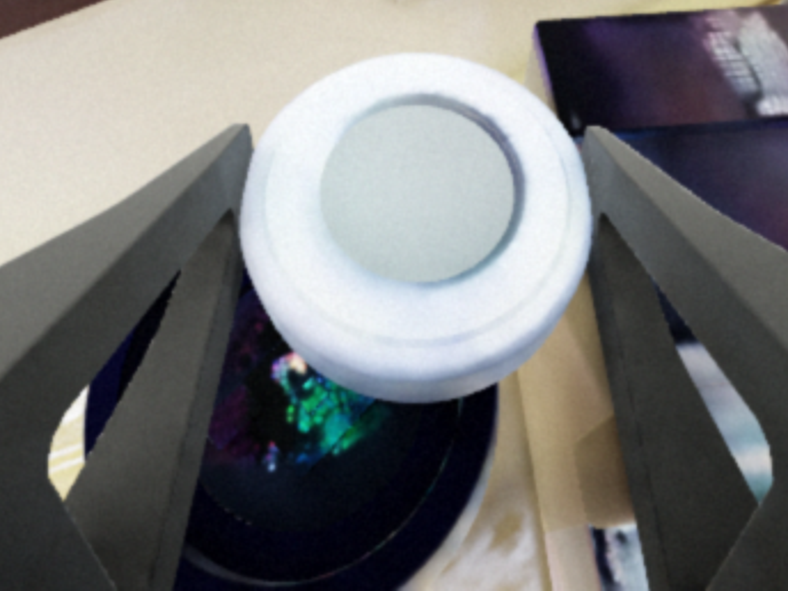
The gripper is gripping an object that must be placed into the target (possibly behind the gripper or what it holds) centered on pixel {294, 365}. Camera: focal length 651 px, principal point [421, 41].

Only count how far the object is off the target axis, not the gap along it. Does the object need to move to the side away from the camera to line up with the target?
No
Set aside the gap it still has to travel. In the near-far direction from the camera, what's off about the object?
It's too far from the camera.
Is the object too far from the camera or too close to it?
Too far from the camera, by 14.1 mm.
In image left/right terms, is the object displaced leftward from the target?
No
